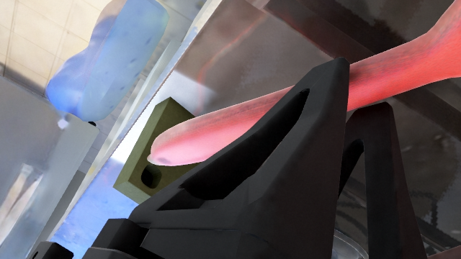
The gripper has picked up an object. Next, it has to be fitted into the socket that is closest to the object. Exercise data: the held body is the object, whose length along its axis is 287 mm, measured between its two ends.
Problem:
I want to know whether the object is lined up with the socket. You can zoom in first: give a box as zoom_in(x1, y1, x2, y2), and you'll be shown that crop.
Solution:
zoom_in(110, 130, 210, 230)
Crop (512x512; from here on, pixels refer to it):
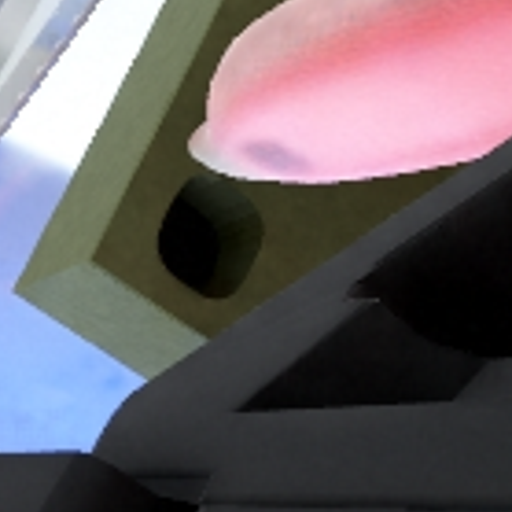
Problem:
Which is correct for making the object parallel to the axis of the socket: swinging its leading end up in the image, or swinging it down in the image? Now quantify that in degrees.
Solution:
down, 2°
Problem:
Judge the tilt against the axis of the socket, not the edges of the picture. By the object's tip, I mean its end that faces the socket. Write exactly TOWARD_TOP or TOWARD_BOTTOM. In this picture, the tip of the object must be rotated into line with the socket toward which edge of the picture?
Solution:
TOWARD_BOTTOM
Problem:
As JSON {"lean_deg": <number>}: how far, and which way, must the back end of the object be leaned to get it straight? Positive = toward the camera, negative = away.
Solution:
{"lean_deg": -7}
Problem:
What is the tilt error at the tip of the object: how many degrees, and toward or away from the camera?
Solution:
7° away from the camera
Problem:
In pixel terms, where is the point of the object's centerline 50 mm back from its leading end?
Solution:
(426, 67)
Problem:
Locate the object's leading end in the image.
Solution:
(206, 145)
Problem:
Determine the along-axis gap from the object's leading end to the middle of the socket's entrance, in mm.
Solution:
9.9 mm
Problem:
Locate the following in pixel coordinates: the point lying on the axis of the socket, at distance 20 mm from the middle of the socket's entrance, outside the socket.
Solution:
(302, 200)
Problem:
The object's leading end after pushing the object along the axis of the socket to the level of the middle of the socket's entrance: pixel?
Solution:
(163, 164)
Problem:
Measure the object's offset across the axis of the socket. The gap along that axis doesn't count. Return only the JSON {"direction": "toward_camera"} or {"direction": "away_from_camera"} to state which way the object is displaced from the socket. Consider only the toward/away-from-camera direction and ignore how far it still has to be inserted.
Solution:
{"direction": "toward_camera"}
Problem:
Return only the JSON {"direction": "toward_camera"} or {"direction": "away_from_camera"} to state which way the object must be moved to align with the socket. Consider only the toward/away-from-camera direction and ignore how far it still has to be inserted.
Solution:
{"direction": "away_from_camera"}
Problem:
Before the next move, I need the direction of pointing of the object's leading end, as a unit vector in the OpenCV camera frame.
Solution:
[-0.58, 0.21, 0.79]
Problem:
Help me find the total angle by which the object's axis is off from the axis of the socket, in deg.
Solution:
7°
